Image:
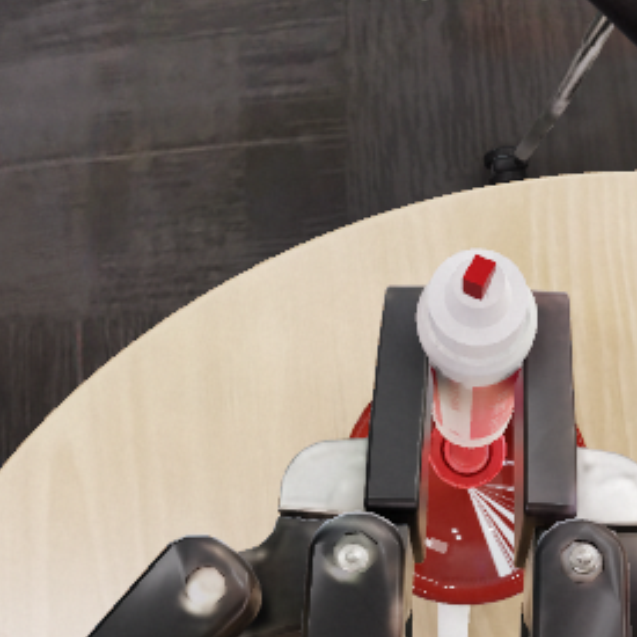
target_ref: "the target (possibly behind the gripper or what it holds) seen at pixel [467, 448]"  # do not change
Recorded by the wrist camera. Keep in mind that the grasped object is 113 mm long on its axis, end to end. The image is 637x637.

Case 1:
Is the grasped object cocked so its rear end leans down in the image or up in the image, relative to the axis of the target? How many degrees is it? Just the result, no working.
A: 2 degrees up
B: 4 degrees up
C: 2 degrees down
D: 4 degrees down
B
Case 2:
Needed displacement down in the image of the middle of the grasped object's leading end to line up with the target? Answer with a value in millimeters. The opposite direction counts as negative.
+9
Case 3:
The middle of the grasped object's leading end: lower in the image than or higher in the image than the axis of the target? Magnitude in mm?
9 mm higher
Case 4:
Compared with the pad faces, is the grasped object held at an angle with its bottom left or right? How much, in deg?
0 degrees
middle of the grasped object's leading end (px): (471, 409)
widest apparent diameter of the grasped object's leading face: 78 px
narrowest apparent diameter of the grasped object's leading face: 76 px
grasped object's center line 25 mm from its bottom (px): (472, 392)
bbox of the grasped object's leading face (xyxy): [432, 371, 510, 448]
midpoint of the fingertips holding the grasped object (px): (475, 321)
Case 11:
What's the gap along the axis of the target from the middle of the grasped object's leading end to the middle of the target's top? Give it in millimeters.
Unclear from nearly end-on: roughly 0 to 5 mm. A look from the side would help.
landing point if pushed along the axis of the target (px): (471, 410)
